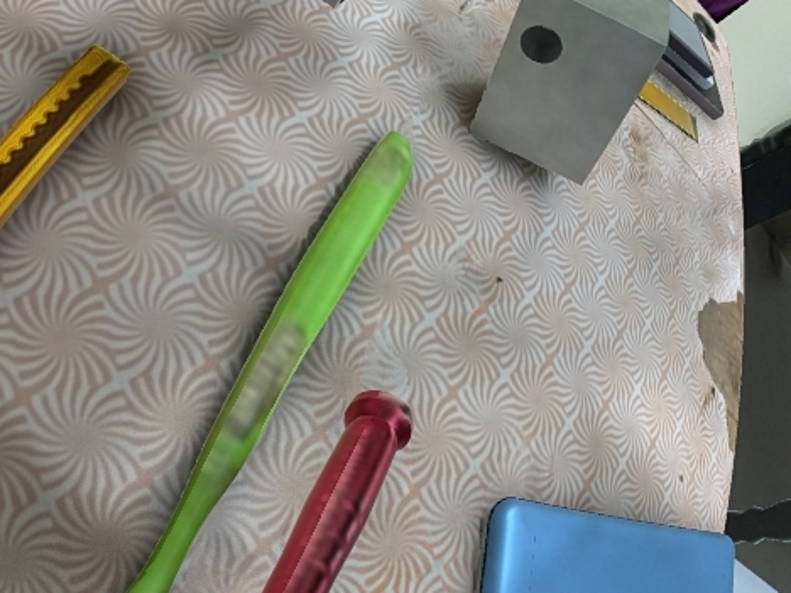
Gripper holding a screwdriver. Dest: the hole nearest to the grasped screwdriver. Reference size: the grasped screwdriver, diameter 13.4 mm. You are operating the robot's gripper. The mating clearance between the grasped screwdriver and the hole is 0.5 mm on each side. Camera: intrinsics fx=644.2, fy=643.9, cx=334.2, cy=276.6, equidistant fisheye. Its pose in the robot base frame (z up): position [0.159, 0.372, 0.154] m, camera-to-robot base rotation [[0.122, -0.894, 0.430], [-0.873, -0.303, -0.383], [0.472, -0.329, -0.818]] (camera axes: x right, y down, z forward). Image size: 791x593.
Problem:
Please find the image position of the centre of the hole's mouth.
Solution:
[541, 44]
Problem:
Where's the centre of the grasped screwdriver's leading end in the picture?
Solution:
[382, 415]
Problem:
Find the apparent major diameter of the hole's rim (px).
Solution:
44 px
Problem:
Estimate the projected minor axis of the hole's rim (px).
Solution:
36 px
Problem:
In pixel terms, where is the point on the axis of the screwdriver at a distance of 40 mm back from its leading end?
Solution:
[307, 569]
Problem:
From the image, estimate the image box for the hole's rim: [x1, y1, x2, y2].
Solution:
[520, 25, 562, 63]
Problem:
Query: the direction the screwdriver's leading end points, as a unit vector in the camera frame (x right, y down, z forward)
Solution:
[0.34, -0.42, 0.84]
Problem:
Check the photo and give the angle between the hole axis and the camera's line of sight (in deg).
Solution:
31°
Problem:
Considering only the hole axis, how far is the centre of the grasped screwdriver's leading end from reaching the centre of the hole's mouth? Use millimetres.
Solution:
140 mm
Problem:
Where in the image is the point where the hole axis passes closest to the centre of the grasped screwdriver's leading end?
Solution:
[384, 410]
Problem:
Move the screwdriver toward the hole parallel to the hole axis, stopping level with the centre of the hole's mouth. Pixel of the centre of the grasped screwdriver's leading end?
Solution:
[538, 51]
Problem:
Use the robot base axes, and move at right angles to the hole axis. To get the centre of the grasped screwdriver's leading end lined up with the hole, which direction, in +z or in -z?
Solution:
+z
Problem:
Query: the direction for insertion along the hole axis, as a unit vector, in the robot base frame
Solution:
[0.94, -0.35, 0.00]
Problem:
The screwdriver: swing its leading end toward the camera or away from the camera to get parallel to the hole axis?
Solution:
Toward
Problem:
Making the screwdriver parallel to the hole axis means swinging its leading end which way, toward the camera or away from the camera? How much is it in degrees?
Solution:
Toward, 26°
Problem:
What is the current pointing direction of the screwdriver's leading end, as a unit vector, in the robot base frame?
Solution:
[0.78, -0.49, -0.39]
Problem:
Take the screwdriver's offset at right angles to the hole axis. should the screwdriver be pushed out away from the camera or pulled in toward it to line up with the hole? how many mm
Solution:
pulled in toward the camera, 3 mm
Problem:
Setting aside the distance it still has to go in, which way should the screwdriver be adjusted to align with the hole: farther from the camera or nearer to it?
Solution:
Nearer
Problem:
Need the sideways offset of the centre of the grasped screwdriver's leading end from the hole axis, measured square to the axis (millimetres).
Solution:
3 mm
